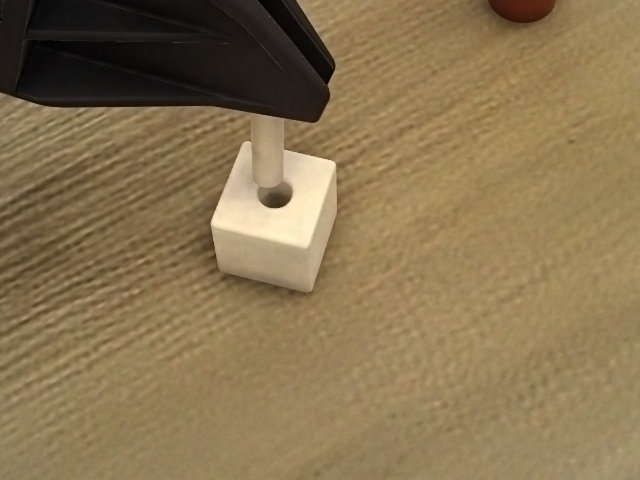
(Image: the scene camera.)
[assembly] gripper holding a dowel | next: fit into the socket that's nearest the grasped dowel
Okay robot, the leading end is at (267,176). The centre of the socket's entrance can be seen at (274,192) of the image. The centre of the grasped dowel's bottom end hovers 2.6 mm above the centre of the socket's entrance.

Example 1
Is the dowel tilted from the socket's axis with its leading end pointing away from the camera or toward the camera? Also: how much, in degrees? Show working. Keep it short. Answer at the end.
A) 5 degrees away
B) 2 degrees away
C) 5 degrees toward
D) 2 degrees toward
Leading end at (267,176)
20 mm back along its center line: (267,130)
If it were straight, that would be at (263,136)
The difference has a component of 5.3 px away from the camera
At about 3.05 px/mm, that's 5.3 / 3.05 = 1.7 mm
Its upper end leans asin(1.7 / 20) = 5° that way, so its leading end points toward the camera
=> C
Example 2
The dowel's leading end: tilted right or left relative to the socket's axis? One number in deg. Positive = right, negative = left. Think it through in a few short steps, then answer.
Leading end at (267,176)
20 mm back along its center line: (267,130)
If it were straight, that would be at (263,136)
The difference has a component of 3.9 px right
At about 3.7 px/mm, that's 3.9 / 3.7 = 1.1 mm
Its upper end leans asin(1.1 / 20) = 3° that way, so its leading end points left
=> -3
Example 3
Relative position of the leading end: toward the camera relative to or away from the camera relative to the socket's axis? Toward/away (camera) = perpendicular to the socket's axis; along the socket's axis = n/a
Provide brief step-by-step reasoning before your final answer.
Leading end at (267,176), socket at (274,192)
Gap along the axis ≈ 2.6 mm
Pushed straight in, it lands at (268,181)
Its miss has a component of 11.4 px away from the camera
Scale that way ≈ 2.97 px/mm
Offset = 11.4 / 2.97 = 3.8 mm
=> away
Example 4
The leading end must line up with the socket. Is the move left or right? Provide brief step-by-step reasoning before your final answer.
Leading end at (267,176), socket at (274,192)
Gap along the axis ≈ 2.6 mm
Pushed straight in, it lands at (268,181)
Its miss has a component of 5.5 px left
Scale that way ≈ 3.51 px/mm
Offset = 5.5 / 3.51 = 1.6 mm
=> right
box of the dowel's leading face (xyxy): [252, 163, 283, 188]
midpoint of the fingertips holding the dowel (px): (327,90)
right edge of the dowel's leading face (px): (283,175)
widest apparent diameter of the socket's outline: 36 px
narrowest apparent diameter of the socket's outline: 30 px
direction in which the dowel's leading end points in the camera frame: [-0.03, 0.58, 0.82]
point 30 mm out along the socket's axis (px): (269,131)
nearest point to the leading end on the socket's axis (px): (274,187)
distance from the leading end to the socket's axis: 4.2 mm
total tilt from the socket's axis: 6 degrees
